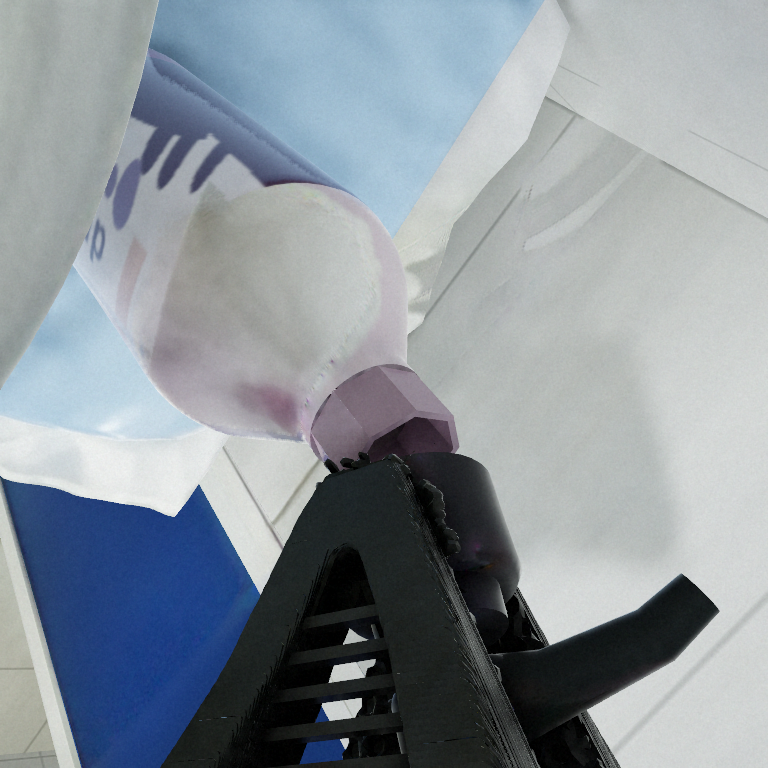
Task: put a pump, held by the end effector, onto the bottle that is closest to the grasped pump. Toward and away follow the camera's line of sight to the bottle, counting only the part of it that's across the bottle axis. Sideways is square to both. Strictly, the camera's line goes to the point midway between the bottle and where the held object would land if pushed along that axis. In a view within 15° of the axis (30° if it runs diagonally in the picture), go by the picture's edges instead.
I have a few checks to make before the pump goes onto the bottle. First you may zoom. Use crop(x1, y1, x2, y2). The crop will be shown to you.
crop(140, 250, 530, 640)
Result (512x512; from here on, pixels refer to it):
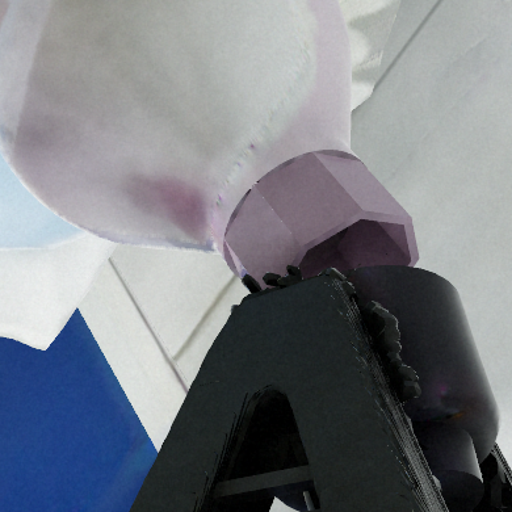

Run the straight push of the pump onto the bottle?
No. Swing the pump's back end 18° to the right, pivoting on its leading end. Shift the pump 4.5 mm to the right and 5.5 mm away from the viewer. Then slide it straight on.

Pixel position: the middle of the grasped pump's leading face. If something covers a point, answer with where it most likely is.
(350, 335)

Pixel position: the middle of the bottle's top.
(347, 279)

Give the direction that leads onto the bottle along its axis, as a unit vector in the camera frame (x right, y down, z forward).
[-0.50, -0.58, 0.65]

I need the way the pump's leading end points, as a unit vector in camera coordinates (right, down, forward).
[-0.22, -0.74, 0.63]

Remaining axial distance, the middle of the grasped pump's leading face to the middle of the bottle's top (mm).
11.2 mm

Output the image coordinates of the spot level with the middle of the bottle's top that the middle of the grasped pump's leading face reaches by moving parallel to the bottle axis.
(308, 280)
